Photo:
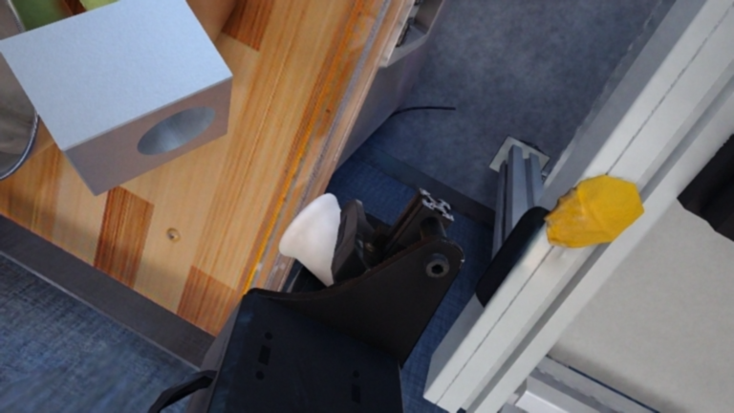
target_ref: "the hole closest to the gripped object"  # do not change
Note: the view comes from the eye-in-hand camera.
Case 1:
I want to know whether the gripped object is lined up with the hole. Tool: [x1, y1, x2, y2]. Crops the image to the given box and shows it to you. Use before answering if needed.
[10, 10, 380, 380]
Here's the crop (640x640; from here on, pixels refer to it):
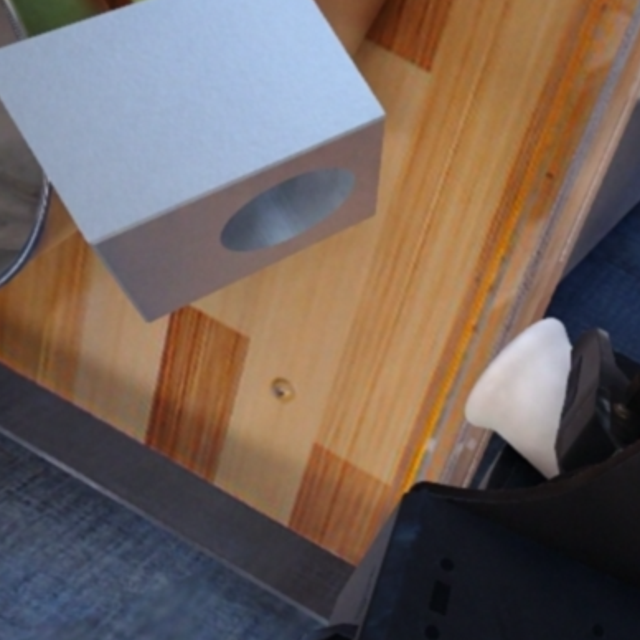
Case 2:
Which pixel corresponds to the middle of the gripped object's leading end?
[510, 367]
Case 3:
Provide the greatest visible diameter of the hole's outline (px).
149 px
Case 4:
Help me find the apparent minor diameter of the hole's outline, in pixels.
54 px
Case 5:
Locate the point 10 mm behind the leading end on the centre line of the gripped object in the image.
[542, 396]
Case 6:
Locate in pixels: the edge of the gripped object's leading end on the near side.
[500, 350]
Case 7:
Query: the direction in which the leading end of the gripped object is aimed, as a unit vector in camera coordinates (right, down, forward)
[-0.75, -0.64, 0.20]
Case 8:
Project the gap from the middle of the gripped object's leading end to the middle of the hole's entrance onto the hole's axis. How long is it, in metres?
0.0532 m
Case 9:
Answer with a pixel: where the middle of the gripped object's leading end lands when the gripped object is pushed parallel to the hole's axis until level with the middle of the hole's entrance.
[386, 172]
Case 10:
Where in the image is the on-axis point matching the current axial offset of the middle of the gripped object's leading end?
[419, 418]
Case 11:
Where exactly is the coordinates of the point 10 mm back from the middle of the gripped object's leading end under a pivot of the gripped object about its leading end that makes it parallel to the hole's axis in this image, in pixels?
[534, 404]
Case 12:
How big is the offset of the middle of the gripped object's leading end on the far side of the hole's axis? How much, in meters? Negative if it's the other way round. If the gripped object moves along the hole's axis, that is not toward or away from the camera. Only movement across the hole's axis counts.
0.0084
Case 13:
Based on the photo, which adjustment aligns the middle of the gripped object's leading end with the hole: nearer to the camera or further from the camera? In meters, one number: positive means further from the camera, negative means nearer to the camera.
-0.0084
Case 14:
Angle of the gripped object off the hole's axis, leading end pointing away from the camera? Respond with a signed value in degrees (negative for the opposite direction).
11
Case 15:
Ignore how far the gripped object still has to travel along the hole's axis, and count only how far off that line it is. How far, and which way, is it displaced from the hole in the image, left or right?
22.5 mm right
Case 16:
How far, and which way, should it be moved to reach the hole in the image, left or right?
22.5 mm left
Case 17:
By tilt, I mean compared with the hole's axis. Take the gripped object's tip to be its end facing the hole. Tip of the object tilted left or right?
Left
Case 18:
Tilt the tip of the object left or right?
Right
